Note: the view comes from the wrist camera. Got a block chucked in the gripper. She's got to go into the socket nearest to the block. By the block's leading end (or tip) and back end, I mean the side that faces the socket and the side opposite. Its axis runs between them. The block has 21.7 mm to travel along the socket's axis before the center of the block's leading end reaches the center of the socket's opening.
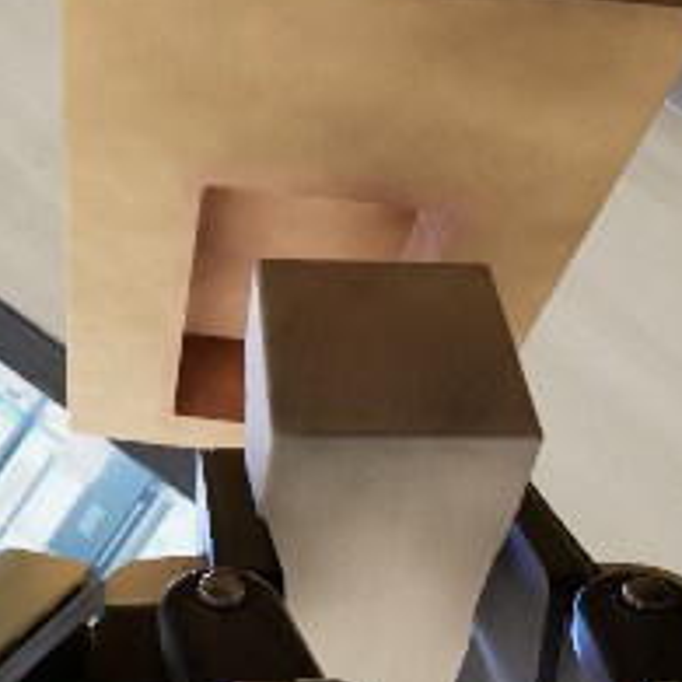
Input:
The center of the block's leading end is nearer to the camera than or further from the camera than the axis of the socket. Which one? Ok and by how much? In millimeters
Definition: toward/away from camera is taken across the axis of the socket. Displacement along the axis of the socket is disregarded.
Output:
9 mm nearer

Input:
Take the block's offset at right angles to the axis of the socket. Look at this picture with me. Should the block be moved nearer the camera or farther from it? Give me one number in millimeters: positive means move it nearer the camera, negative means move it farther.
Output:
-9 mm

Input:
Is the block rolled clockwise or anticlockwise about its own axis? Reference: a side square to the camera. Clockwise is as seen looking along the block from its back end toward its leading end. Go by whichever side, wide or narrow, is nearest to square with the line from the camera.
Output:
clockwise

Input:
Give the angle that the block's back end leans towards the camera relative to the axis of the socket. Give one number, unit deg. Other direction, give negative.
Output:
+14.6

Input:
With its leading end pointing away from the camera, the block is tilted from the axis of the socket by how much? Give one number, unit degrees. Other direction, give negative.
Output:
+14.6

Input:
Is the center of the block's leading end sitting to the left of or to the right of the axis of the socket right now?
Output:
right

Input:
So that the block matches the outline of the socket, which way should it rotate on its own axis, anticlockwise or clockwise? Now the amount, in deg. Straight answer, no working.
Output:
1.4° clockwise

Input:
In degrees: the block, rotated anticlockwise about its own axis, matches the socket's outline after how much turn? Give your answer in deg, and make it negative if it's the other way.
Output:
-1.4

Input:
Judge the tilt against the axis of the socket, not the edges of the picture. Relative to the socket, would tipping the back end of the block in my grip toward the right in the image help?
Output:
No

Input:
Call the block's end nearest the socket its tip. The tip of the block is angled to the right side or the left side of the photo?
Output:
It is angled to the left side.
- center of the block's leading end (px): (339, 427)
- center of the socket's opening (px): (294, 328)
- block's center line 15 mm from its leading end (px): (352, 513)
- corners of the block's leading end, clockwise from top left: (254, 254), (491, 260), (405, 562), (218, 559)
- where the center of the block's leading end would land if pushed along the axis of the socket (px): (342, 297)
